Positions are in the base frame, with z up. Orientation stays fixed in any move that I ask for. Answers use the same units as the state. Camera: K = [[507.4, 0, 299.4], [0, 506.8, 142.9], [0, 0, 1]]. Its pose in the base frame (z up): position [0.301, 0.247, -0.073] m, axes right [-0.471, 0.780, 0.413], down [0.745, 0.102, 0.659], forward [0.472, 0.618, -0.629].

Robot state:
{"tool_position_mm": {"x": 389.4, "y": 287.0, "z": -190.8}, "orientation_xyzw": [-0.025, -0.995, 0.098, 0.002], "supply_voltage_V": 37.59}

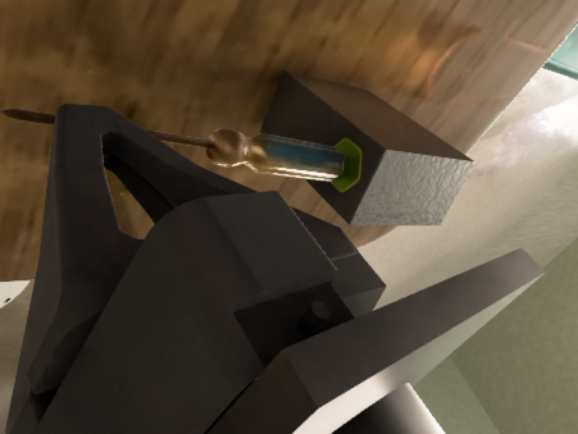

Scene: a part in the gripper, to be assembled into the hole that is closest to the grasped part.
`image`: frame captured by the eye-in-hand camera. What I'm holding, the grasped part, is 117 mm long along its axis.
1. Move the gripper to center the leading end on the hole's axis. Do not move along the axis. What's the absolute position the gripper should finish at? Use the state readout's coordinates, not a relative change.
{"x": 388.2, "y": 287.0, "z": -189.6}
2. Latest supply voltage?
37.59 V
